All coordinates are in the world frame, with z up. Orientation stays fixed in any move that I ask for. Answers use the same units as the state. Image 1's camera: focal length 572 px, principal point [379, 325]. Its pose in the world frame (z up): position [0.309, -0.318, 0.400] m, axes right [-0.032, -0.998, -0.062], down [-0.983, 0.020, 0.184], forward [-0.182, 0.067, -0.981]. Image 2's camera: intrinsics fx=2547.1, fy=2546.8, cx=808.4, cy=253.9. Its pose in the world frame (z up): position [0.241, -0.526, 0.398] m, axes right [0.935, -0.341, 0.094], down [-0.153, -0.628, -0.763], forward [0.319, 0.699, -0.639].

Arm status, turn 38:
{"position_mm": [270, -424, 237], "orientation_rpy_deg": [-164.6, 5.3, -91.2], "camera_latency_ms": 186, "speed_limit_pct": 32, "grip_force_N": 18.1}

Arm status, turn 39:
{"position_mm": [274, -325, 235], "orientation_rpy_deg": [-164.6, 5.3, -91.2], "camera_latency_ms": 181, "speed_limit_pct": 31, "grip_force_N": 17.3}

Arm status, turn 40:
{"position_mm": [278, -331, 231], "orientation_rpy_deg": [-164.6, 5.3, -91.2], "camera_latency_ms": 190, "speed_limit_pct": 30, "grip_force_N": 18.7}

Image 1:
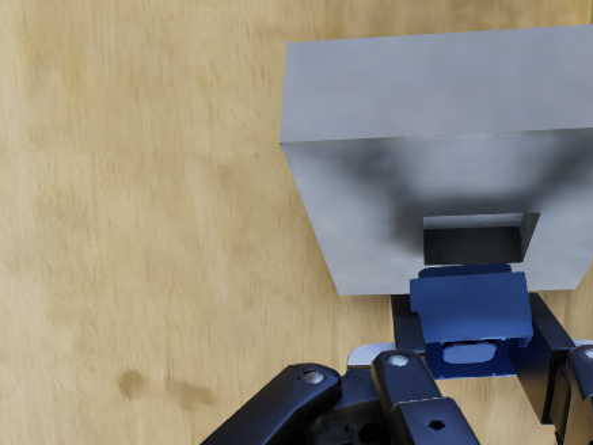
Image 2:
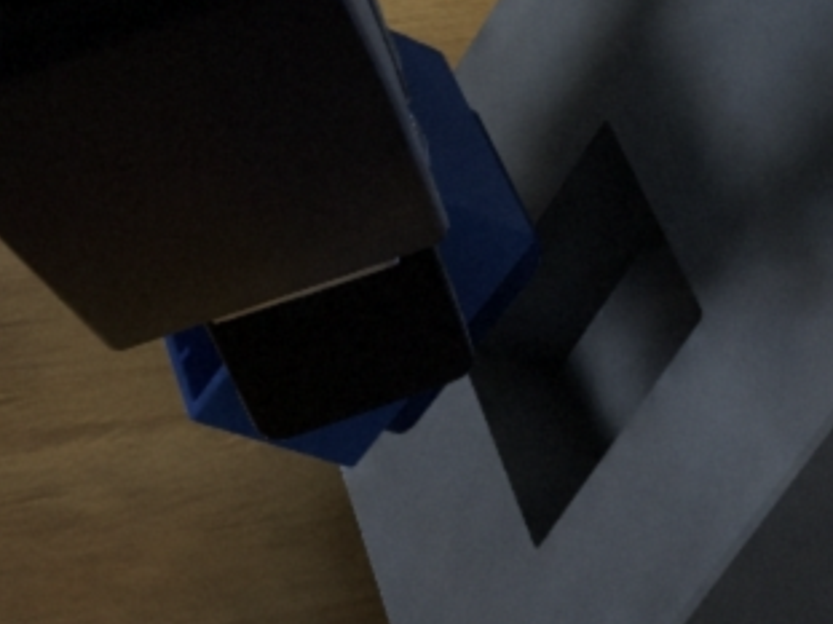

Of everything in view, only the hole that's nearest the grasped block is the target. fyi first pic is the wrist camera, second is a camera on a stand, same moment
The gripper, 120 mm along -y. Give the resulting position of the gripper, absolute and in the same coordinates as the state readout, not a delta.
[278, -451, 231]
